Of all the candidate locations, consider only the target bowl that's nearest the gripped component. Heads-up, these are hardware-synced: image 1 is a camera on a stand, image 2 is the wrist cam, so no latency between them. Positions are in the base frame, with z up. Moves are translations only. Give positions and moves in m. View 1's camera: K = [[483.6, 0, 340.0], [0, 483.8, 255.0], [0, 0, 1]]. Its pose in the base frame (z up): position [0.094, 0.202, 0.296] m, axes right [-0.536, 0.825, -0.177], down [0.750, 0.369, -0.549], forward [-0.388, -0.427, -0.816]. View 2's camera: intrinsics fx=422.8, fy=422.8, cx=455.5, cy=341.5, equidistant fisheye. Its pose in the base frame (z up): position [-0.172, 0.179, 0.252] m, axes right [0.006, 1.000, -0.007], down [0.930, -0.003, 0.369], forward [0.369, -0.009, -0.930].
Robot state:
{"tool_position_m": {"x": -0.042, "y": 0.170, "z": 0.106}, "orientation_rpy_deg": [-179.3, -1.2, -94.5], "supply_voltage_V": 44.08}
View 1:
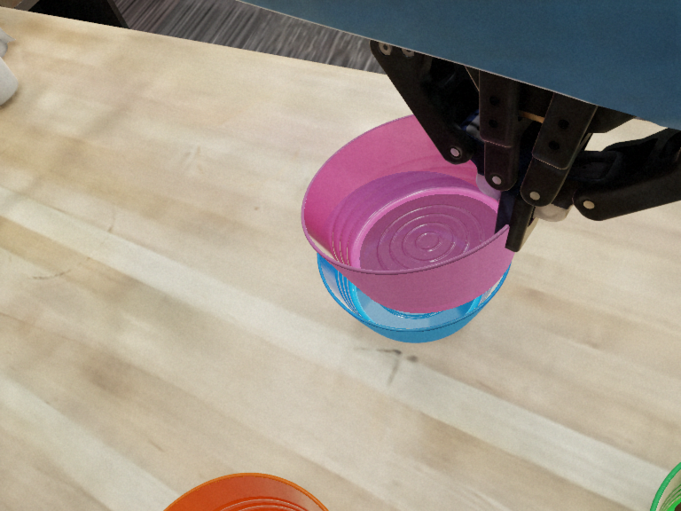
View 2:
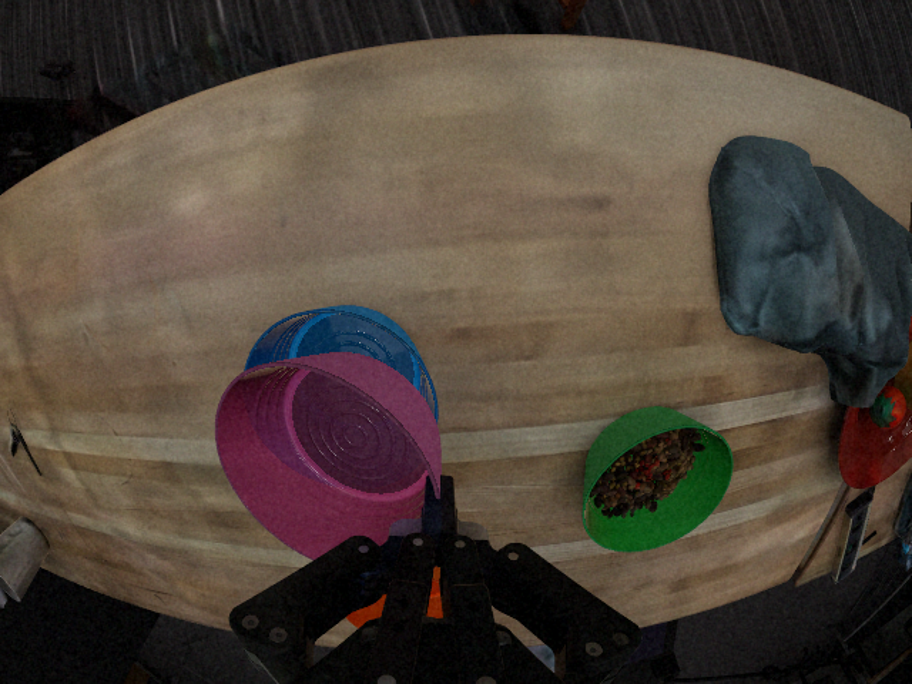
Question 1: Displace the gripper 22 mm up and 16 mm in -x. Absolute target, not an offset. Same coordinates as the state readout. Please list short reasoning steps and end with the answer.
Now at {"x": -0.042, "y": 0.170, "z": 0.106}
Move by {"x": -0.016, "y": 0.000, "z": 0.022}
x: -0.042 - 0.016 = -0.058
y: 0.170 + 0.000 = 0.170
z: 0.106 + 0.022 = 0.128
Answer: {"x": -0.058, "y": 0.170, "z": 0.128}
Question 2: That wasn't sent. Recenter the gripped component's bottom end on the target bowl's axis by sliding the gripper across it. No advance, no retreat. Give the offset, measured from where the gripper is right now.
{"x": -0.006, "y": -0.015, "z": 0.000}
